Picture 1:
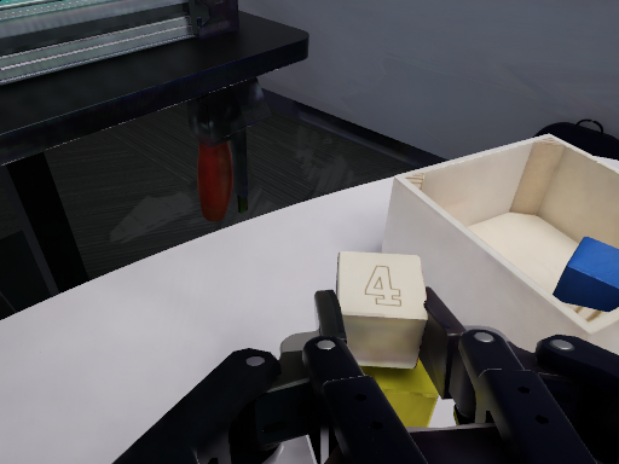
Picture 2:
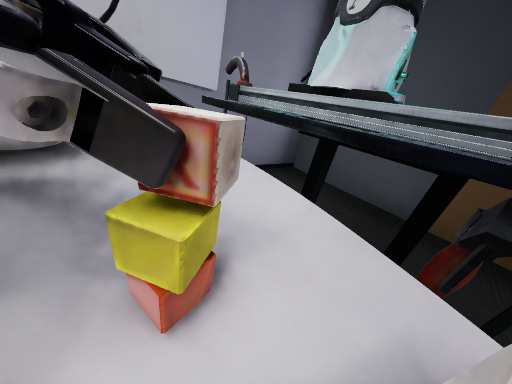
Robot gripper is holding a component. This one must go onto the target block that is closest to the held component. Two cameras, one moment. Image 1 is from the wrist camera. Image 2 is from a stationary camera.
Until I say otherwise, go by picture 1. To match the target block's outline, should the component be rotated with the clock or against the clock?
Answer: with

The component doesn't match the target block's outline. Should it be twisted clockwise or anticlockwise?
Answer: clockwise

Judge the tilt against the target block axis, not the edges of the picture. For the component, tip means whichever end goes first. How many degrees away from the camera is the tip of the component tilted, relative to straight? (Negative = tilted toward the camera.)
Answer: 3°

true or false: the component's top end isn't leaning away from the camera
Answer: true

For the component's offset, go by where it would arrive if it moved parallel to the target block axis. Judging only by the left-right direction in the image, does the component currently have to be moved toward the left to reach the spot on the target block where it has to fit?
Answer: No

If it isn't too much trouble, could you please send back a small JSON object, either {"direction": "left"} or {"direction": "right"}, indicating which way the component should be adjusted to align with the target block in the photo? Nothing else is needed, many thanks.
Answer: {"direction": "right"}

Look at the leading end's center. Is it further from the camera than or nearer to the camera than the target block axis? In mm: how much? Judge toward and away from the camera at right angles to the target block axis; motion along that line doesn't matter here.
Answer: 3 mm further

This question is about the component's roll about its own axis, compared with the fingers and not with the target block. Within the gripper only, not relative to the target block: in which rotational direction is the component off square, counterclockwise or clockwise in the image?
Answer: Clockwise

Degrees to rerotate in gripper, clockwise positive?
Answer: -7°
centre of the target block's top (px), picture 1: (395, 357)
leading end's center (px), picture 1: (372, 333)
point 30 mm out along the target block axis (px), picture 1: (408, 301)
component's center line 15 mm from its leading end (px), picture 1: (377, 307)
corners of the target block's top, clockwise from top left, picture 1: (358, 321), (433, 330), (439, 398), (353, 386)
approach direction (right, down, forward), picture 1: [-0.03, 0.79, 0.61]
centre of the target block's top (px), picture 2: (171, 204)
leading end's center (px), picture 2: (195, 184)
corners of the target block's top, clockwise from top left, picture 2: (100, 211), (165, 181), (223, 199), (182, 241)
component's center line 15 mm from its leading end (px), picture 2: (196, 148)
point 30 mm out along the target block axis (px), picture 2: (170, 125)
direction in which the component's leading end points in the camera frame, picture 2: [-0.15, 0.89, 0.42]
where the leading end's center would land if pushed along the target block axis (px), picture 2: (194, 197)
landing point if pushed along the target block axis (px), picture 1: (371, 345)

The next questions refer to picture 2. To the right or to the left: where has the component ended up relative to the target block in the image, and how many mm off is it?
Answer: To the right, 9 mm

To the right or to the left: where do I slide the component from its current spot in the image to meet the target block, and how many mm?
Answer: To the left, 9 mm
